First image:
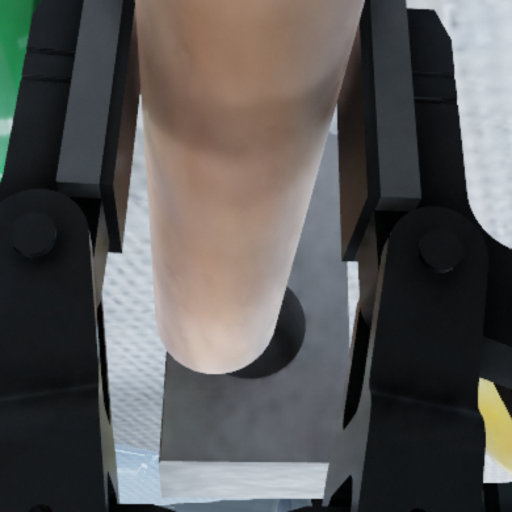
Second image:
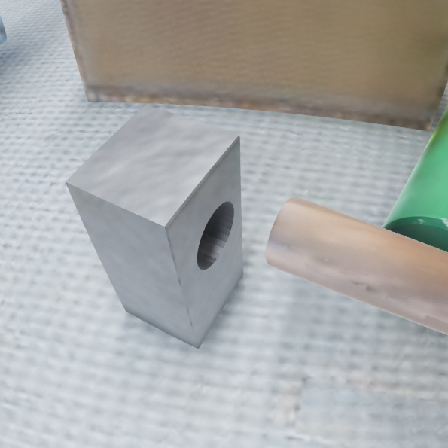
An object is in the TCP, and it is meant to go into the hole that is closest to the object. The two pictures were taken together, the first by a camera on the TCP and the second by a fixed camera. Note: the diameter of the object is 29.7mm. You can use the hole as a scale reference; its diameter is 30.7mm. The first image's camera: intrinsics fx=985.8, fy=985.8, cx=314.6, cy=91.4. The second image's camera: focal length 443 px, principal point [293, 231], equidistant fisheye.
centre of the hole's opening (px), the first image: [250, 324]
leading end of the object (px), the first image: [216, 317]
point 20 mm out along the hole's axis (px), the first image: [254, 298]
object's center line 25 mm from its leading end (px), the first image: [219, 283]
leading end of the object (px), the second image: [280, 229]
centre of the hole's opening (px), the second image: [216, 235]
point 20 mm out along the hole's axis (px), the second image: [259, 253]
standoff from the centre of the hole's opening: 24.1 mm
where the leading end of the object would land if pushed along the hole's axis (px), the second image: [227, 209]
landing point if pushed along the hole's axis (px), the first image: [213, 347]
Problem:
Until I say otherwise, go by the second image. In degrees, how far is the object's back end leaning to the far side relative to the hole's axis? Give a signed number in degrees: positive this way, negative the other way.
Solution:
-1
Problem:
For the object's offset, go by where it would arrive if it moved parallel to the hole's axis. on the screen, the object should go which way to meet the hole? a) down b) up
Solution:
a
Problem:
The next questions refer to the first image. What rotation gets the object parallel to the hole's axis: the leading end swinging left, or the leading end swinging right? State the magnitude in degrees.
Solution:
0 deg
